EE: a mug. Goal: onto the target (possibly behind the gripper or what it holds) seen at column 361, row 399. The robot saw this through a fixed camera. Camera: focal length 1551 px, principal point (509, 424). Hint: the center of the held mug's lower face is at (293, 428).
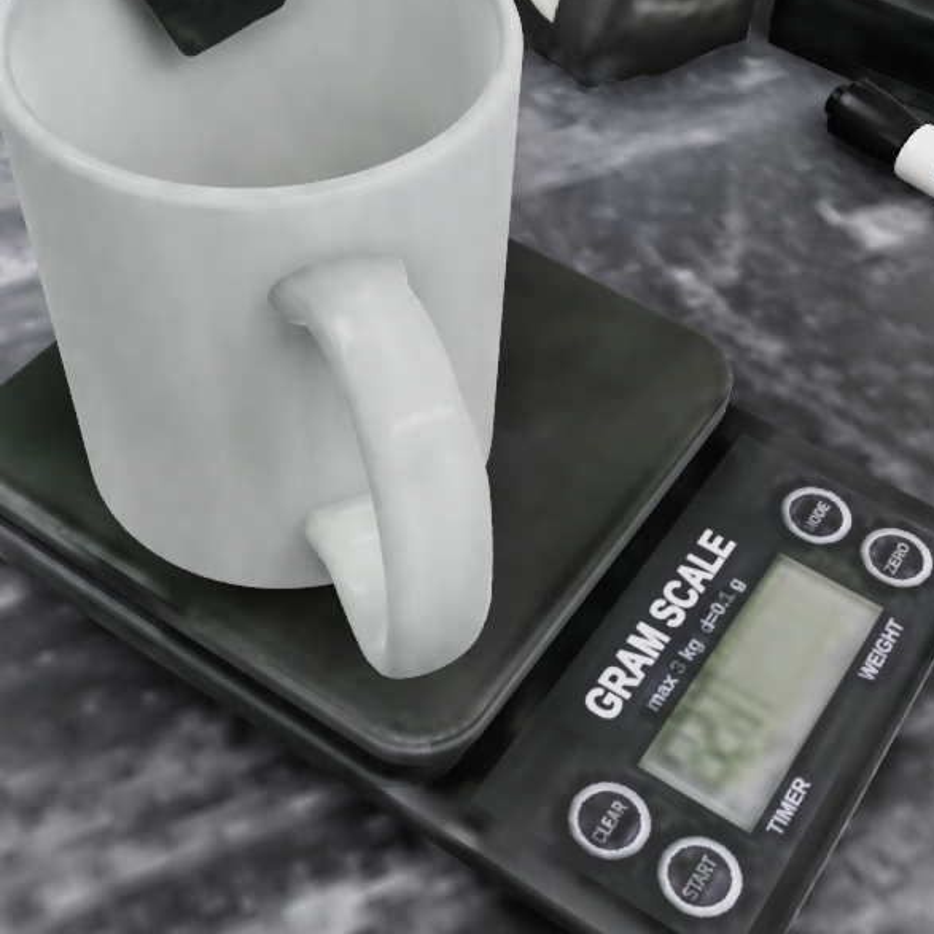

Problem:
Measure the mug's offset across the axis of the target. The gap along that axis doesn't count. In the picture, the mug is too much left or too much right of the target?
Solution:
Too much left
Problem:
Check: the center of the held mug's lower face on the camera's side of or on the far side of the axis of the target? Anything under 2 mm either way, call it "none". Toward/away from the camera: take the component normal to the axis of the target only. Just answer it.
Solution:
Camera's side
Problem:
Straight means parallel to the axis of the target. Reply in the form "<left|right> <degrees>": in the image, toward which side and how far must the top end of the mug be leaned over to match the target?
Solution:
right 2
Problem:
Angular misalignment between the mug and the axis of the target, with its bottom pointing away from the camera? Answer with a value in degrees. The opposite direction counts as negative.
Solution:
0
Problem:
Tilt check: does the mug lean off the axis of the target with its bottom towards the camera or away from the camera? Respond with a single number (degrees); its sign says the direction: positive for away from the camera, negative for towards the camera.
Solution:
0
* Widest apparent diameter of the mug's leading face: 399 px
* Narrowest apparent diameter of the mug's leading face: 302 px
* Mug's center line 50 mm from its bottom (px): (277, 244)
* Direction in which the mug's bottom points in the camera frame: [-0.05, 0.65, 0.76]
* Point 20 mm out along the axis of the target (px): (361, 335)
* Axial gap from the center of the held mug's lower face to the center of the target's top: 13.4 mm
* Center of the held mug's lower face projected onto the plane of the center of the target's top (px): (295, 470)
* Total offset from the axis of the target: 23.9 mm
